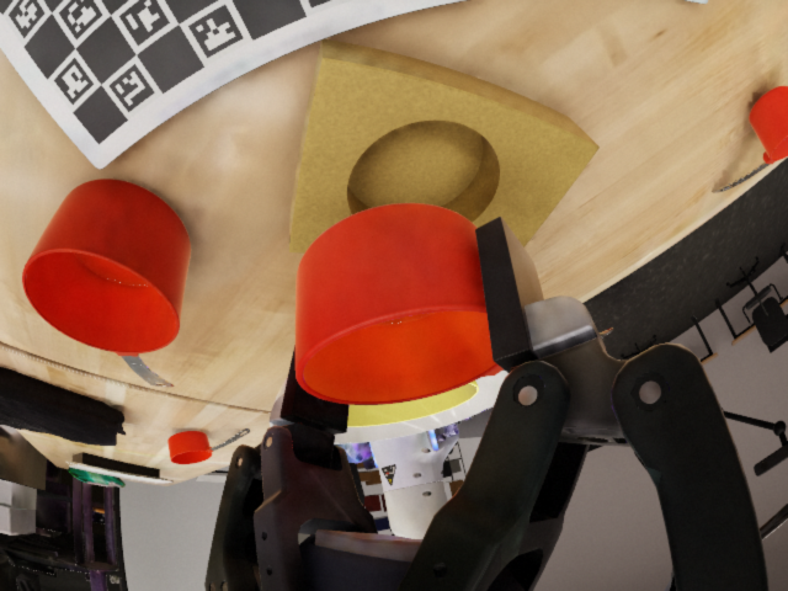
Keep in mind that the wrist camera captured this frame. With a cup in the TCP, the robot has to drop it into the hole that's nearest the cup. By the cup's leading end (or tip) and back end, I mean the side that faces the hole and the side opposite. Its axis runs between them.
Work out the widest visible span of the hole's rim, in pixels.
156 px

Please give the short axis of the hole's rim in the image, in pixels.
118 px

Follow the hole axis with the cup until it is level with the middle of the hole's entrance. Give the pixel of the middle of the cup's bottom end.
(375, 195)

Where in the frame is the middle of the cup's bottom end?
(393, 272)

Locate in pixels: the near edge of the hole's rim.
(409, 123)

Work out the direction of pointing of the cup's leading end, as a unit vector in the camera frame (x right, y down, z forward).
[-0.17, -0.82, 0.55]

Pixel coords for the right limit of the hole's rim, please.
(500, 170)

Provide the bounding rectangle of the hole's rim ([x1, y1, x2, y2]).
[347, 120, 499, 243]

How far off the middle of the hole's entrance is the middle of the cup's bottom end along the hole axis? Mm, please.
39 mm

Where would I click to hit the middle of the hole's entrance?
(426, 190)
